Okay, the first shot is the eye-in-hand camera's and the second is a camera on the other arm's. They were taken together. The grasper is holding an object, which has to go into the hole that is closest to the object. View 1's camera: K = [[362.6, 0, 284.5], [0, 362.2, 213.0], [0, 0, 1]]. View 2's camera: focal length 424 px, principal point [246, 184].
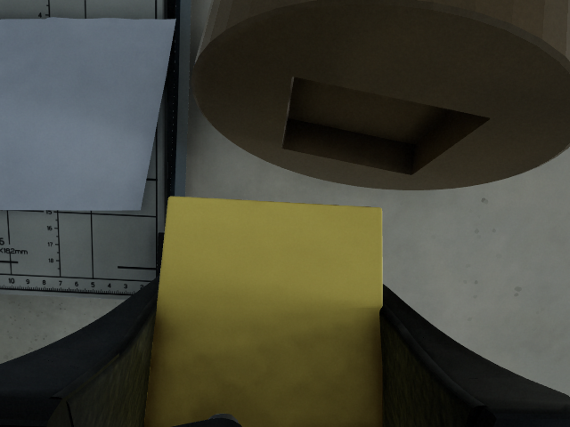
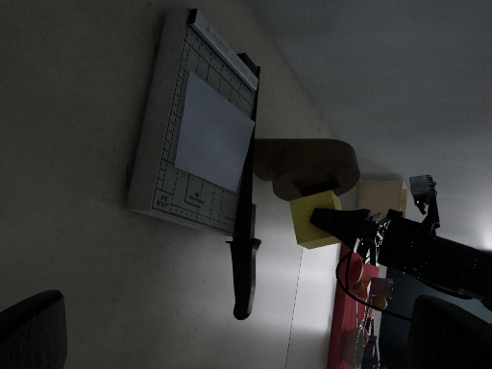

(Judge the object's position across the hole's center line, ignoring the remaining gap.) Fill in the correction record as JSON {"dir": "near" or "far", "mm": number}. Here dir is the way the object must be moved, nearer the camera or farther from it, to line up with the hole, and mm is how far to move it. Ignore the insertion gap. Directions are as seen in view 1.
{"dir": "far", "mm": 1.8}
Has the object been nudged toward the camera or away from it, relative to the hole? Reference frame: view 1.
Toward it
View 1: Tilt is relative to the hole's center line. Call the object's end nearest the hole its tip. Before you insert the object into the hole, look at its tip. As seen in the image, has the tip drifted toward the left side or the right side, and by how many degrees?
The left side, 9 degrees
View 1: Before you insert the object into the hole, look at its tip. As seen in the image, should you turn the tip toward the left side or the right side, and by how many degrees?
The right side, 9 degrees
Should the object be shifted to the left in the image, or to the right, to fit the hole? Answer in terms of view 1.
It should be shifted to the right.
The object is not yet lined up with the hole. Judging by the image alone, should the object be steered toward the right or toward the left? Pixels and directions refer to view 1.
Toward the right
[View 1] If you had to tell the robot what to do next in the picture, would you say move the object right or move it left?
I'd say move it right.
